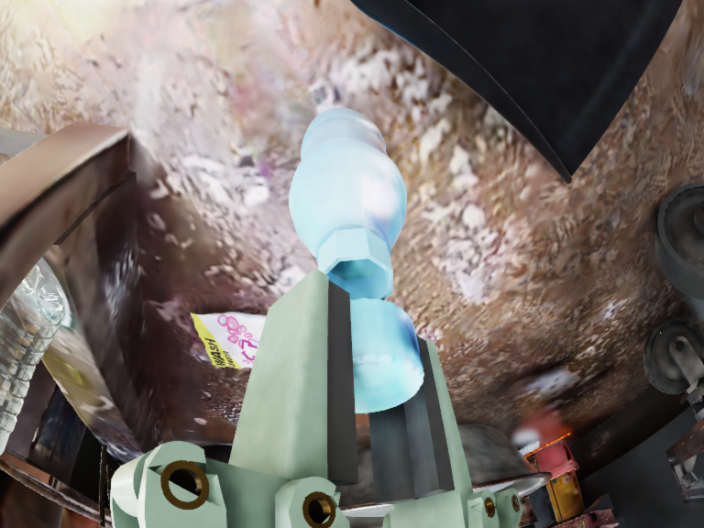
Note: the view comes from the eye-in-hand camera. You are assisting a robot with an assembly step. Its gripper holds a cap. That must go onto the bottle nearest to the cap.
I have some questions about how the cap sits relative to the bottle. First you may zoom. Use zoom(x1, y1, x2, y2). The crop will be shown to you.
zoom(260, 240, 450, 430)
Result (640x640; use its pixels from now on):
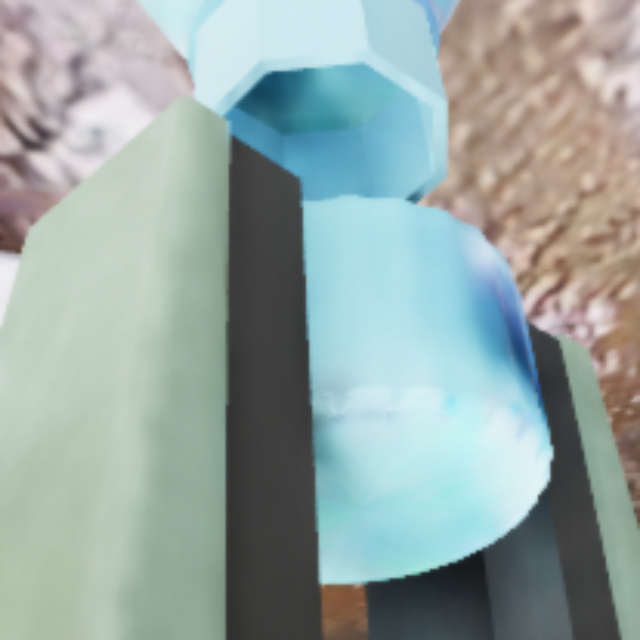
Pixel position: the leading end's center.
x=341, y=316
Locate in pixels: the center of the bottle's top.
x=324, y=154
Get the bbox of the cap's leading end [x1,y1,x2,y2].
[163, 192, 515, 413]
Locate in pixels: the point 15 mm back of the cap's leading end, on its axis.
x=356, y=459
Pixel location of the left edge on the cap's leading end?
x=165, y=333
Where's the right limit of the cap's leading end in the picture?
x=516, y=296
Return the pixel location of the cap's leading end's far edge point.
x=350, y=412
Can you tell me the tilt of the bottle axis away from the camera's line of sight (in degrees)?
42 deg
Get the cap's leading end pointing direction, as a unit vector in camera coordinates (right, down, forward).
[-0.06, -0.64, 0.77]
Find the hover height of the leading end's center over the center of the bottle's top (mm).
18.7 mm
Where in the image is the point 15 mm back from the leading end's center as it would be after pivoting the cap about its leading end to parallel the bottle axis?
x=355, y=457
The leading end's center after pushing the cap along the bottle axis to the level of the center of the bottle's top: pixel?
x=326, y=174
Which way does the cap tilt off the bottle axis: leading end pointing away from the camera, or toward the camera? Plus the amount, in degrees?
toward, 1 deg
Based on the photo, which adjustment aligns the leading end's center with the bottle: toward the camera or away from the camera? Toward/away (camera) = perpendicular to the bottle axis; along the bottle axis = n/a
toward
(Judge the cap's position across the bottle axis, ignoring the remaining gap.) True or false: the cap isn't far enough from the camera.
False
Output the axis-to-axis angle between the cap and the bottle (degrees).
1 deg
